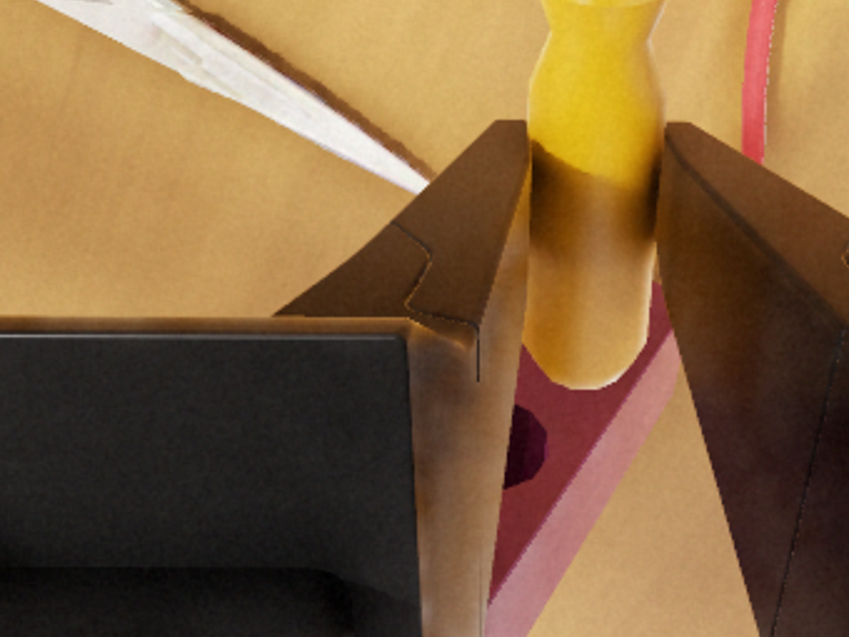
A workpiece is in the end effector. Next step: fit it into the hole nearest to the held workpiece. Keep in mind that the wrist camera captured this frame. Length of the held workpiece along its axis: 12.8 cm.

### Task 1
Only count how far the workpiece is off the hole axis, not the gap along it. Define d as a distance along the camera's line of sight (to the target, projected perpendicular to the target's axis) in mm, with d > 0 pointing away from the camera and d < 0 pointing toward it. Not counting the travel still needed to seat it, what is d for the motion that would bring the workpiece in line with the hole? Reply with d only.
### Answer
6.3

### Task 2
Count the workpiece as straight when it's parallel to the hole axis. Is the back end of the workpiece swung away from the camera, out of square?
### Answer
No

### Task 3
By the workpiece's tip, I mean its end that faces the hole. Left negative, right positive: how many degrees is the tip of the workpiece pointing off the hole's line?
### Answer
4°

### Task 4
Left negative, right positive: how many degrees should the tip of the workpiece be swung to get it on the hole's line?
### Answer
-4°

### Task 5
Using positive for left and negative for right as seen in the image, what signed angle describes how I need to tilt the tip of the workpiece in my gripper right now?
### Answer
4°

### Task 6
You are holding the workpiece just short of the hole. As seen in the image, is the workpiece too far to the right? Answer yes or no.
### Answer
Yes

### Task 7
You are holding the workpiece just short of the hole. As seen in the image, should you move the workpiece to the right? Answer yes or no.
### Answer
No

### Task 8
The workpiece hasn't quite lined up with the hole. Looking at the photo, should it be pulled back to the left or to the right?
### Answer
It should be pulled back to the left.
